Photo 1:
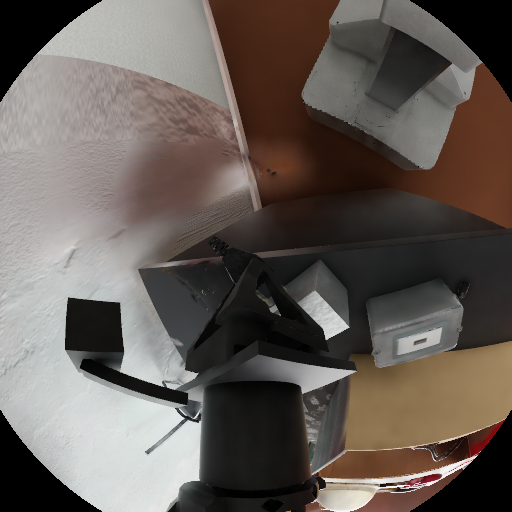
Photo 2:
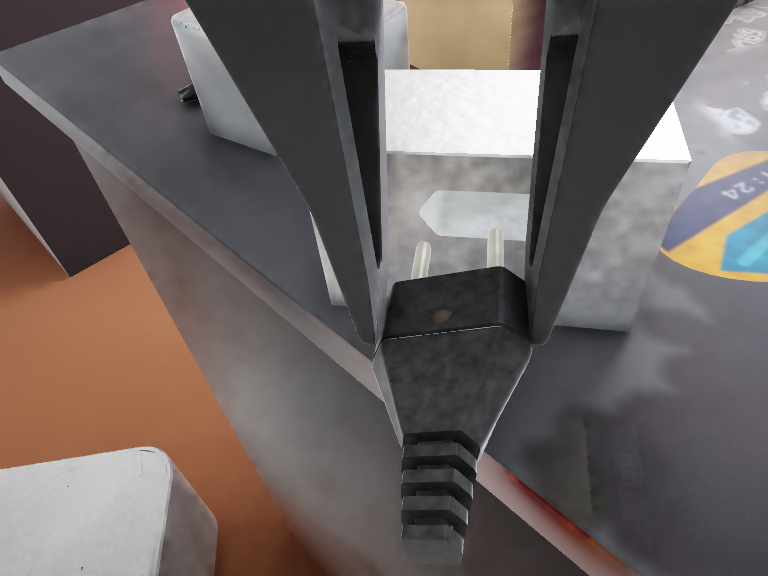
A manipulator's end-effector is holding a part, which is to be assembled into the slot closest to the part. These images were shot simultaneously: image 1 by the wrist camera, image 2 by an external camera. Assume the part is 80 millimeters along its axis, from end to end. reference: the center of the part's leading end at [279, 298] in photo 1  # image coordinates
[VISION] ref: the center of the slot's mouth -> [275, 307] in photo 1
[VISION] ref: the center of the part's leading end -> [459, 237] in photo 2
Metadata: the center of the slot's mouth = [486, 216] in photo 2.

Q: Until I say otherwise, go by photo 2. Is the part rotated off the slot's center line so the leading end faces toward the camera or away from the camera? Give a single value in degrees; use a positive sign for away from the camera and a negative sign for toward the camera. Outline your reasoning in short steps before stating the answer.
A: If it were straight, the part would be seen about 41° from end-on
It's seen about 38° from end-on
Its tail end leans 41 - 38 = 3° toward the camera, so its leading end points away from the camera
Answer: 3
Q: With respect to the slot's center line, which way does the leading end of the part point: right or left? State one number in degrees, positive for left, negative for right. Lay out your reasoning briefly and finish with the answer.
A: Leading end at [459, 237]
50 mm back along its center line: [445, 394]
If it were straight, that would be at [433, 401]
The difference has a component of 11.2 px right
At about 5.09 px/mm, that's 11.2 / 5.09 = 2.2 mm
Its tail end leans asin(2.2 / 50) = 3° that way, so its leading end points left
Answer: 3
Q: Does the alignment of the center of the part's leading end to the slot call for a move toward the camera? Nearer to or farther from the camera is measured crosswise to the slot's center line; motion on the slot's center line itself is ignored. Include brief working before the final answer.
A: Photo 2: leading end at [459, 237], slot at [486, 216]
Photo 1: leading end at [279, 298], slot at [275, 307]
Let g be the gap along the axis, d the offset away from photo 2's camera, and s the offset to the right in photo 2
s ≈ -6.1 mm
In photo 2 it looks 6.1 mm out along the axis: 0.63 g + 0.78 d + 0.03 s = 6.1
In photo 1 it looks 3.6 mm out along the axis: 0.96 g + 0.21 d + 0.18 s = 3.6
Solving: g = 3.8 mm, d = 5.0 mm
Answer: Yes
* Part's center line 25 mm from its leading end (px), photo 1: [258, 280]
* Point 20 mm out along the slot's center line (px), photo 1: [260, 292]
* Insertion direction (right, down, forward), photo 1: [0.70, 0.71, 0.03]
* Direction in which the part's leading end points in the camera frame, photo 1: [0.75, 0.66, 0.05]
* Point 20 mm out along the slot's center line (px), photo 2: [480, 270]
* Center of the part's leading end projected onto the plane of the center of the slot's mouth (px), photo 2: [460, 228]
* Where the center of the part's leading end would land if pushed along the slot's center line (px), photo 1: [281, 301]
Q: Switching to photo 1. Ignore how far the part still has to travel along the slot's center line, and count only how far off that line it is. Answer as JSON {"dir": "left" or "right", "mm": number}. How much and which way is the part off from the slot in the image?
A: {"dir": "right", "mm": 7.9}
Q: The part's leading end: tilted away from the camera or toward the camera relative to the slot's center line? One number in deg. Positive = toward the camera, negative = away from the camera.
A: -1
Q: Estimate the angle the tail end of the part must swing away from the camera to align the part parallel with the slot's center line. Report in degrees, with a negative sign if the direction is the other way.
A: 1
